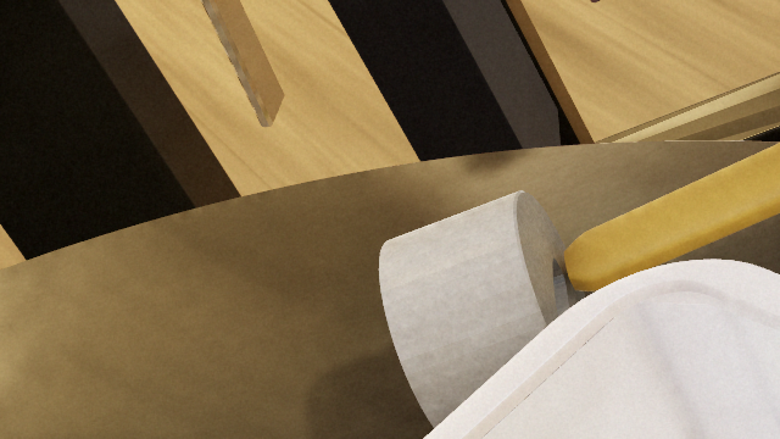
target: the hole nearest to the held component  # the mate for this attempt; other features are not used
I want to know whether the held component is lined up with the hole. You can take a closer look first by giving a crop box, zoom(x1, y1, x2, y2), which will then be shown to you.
zoom(400, 59, 780, 439)
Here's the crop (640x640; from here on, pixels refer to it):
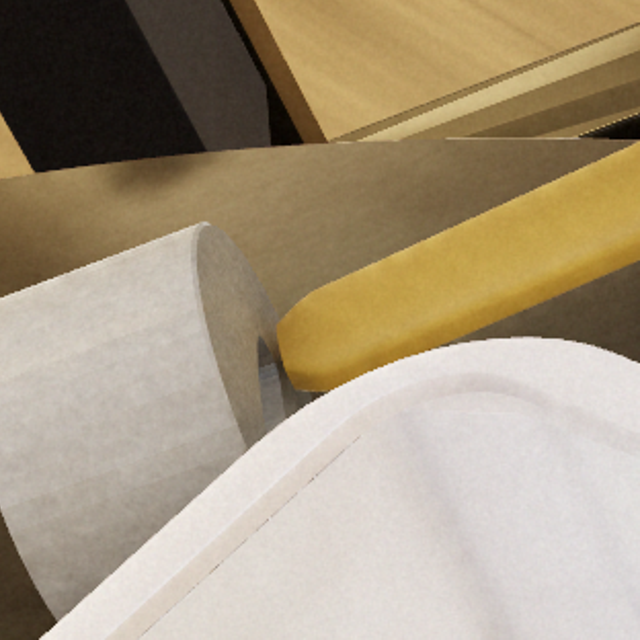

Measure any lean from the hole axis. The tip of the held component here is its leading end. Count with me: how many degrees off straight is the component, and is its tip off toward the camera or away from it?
3 degrees, toward the camera.

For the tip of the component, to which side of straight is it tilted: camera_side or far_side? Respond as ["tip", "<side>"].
["tip", "camera_side"]

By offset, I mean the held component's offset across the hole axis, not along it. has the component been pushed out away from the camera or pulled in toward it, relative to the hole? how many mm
pushed out away from the camera, 9 mm

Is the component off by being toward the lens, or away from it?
Away from the lens, 9 mm.

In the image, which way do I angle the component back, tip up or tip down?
Tip up
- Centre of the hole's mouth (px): x=272, y=399
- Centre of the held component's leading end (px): x=286, y=357
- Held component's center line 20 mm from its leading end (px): x=419, y=303
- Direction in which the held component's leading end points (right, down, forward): [-0.90, 0.38, 0.21]
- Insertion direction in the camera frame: [-0.90, 0.34, 0.27]
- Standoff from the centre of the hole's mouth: 2 mm
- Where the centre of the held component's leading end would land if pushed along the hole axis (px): x=273, y=362
